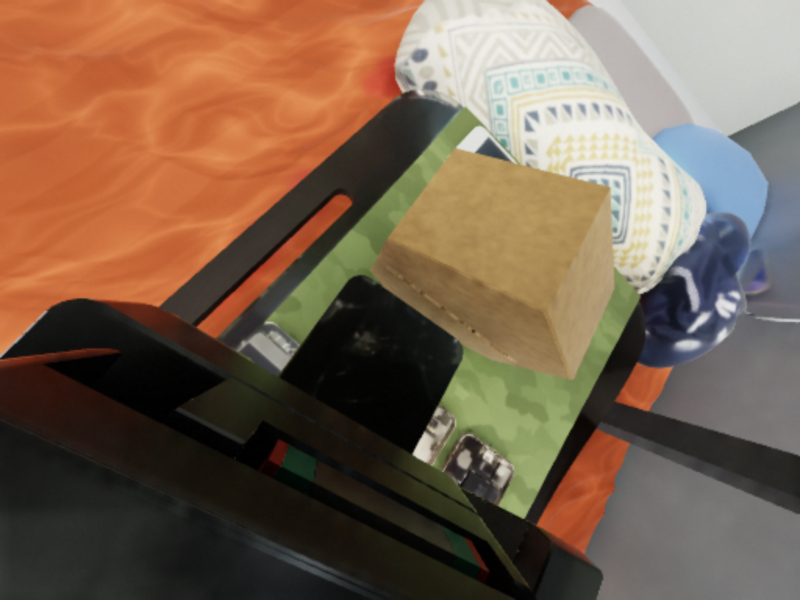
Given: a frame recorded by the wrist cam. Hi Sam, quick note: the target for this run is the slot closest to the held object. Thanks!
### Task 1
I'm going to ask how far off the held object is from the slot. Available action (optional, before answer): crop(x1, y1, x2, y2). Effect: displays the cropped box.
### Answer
crop(310, 190, 590, 470)
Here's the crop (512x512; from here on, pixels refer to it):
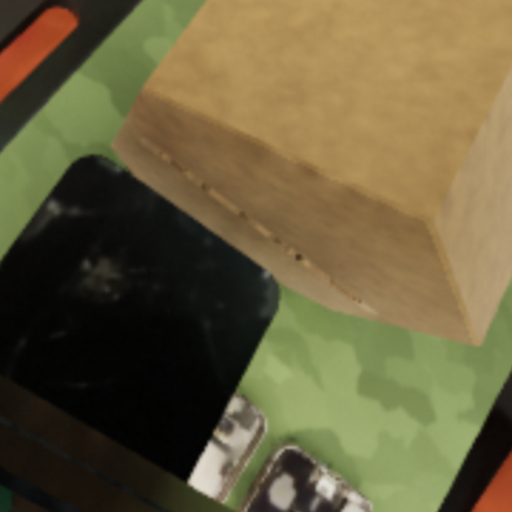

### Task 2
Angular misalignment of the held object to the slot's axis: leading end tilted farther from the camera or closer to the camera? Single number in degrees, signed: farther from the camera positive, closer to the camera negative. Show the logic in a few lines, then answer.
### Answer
If it were straight, the held object would be seen about 78° from end-on
It's seen about 75° from end-on
Its tail end leans 78 - 75 = 3° closer to the camera, so its leading end points farther from the camera
So: 3

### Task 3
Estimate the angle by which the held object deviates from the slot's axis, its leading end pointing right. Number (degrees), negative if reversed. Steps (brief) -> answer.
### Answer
Leading end at (191, 217)
50 mm back along its center line: (95, 374)
If it were straight, that would be at (91, 370)
The difference has a component of 5.7 px right
At about 3.78 px/mm, that's 5.7 / 3.78 = 1.5 mm
Its tail end leans asin(1.5 / 50) = 2° that way, so its leading end points left
So: -2

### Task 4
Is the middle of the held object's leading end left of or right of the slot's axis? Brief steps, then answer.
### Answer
Leading end at (191, 217), slot at (263, 230)
Gap along the axis ≈ 8.5 mm
Pushed straight in, it lands at (207, 194)
Its miss has a component of 67.0 px left
Scale that way ≈ 3.43 px/mm
Offset = 67.0 / 3.43 = 19.5 mm
So: Left

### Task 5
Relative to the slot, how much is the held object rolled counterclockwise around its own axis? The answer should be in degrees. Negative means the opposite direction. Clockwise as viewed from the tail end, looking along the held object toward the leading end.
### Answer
0

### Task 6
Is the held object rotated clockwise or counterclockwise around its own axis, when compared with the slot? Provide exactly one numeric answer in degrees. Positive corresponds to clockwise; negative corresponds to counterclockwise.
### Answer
0
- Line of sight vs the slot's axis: 74 degrees
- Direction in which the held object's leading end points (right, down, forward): [0.53, -0.81, 0.25]
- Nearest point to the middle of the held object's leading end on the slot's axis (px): (248, 255)
